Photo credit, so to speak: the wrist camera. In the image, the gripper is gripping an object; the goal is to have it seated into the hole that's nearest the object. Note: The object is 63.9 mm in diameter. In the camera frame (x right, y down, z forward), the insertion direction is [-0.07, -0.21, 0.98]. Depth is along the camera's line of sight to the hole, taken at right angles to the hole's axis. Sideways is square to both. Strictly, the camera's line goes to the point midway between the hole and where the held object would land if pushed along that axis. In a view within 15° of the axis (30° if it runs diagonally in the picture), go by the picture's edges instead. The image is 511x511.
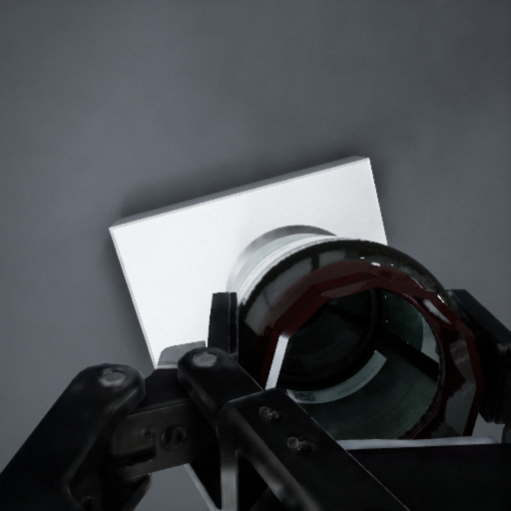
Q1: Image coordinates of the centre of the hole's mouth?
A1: (297, 295)
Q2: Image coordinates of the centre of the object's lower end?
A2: (303, 309)
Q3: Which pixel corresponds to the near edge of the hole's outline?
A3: (265, 232)
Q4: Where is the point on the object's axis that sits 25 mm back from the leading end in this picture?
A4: (313, 319)
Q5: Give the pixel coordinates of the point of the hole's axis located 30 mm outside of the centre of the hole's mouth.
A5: (307, 316)
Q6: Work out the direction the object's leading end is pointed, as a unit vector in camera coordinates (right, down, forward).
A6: [-0.05, -0.06, 1.00]
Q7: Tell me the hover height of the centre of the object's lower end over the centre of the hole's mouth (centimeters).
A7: 1.76
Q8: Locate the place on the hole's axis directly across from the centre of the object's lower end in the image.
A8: (302, 307)
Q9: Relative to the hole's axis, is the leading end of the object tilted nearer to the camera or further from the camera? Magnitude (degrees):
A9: 8 degrees further
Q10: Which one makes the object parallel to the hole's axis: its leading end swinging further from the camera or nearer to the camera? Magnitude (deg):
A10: 8 degrees nearer
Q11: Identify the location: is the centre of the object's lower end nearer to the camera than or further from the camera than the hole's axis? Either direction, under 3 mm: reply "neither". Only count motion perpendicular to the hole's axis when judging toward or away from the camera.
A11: neither
